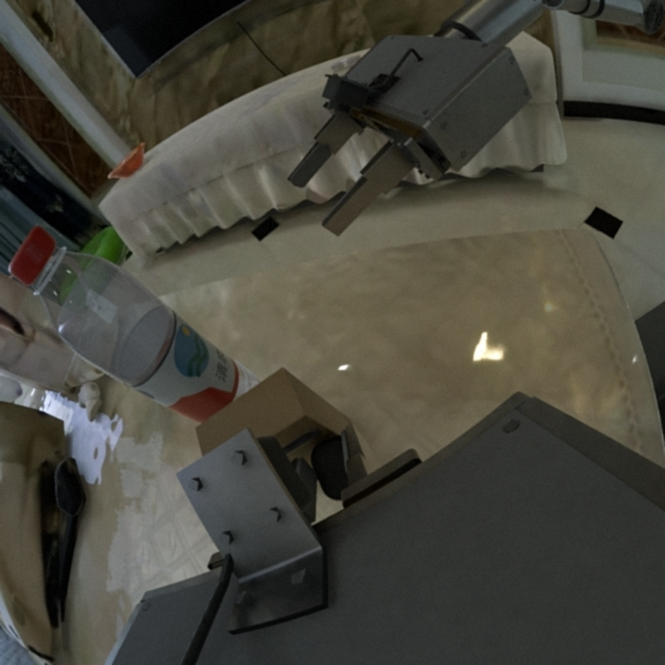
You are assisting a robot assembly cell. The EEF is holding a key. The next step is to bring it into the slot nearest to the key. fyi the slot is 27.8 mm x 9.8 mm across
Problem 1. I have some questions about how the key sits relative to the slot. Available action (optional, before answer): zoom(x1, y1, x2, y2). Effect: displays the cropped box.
zoom(260, 370, 430, 540)
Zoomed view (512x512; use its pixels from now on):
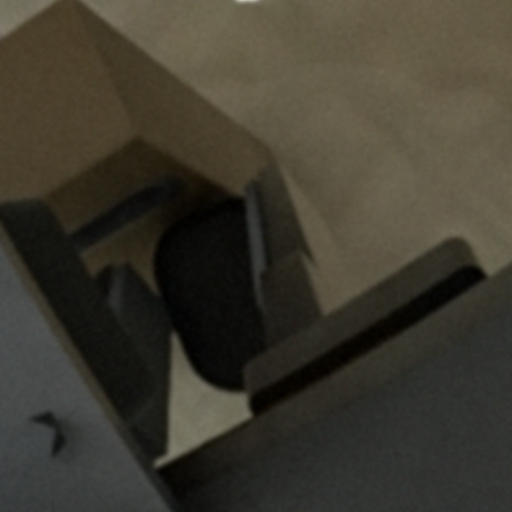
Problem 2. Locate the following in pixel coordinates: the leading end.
(202, 210)
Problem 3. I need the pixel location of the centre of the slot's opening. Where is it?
(101, 227)
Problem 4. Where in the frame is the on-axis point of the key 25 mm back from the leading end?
(254, 327)
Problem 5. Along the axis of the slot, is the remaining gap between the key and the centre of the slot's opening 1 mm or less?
yes
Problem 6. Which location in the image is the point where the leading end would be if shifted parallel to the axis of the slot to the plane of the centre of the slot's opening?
(201, 208)
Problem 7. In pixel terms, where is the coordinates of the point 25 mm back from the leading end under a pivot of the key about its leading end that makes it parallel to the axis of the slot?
(262, 323)
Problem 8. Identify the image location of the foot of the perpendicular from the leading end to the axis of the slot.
(102, 230)
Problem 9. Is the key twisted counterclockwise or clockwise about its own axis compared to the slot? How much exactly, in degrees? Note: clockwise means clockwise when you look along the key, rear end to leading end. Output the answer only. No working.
clockwise, 11.4 degrees
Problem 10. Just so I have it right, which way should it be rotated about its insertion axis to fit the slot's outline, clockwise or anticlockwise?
Anticlockwise
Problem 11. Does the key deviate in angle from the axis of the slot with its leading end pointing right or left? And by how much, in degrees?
right, 3.5 degrees
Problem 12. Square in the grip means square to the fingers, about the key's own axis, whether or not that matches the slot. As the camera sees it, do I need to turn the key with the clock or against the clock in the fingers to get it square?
against
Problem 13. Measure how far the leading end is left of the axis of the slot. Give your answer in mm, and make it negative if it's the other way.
-18
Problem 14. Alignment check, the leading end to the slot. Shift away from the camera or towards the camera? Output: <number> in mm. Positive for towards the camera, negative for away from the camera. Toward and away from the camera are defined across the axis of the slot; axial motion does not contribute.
12
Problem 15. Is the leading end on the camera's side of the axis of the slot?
no
